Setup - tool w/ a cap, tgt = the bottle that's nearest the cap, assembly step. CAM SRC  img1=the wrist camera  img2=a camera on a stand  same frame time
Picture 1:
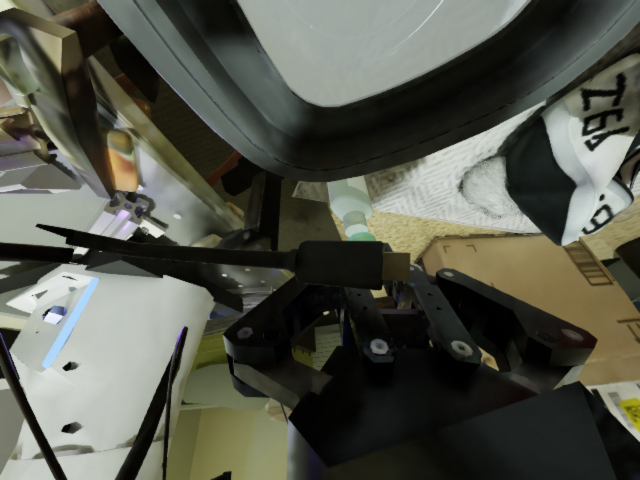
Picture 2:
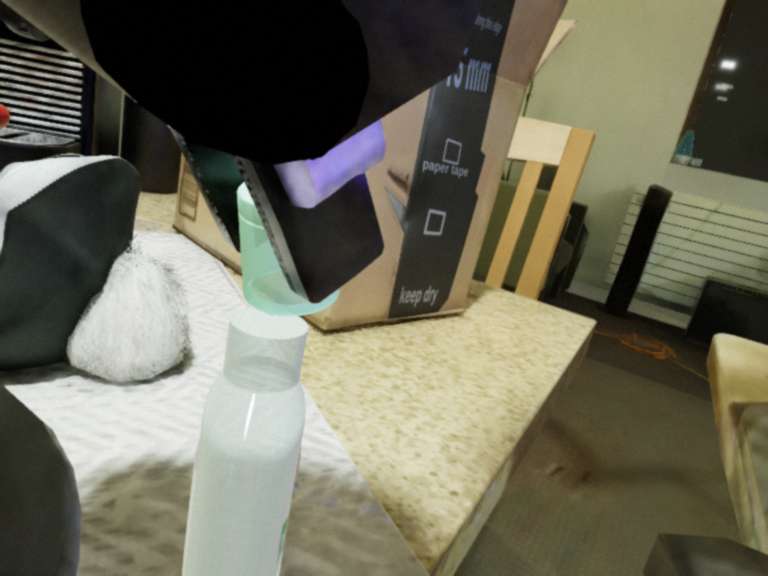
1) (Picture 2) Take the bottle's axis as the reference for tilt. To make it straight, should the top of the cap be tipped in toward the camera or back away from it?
It should be tipped 12 degrees back away from the camera.
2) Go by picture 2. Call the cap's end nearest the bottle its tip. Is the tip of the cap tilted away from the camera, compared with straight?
Yes
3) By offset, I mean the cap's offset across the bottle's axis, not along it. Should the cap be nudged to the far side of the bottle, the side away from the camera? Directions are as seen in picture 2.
No
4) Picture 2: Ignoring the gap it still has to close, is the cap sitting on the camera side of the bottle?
No
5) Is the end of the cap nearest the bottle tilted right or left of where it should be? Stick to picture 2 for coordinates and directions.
right
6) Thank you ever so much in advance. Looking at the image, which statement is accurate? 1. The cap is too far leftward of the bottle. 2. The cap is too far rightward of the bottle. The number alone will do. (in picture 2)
2
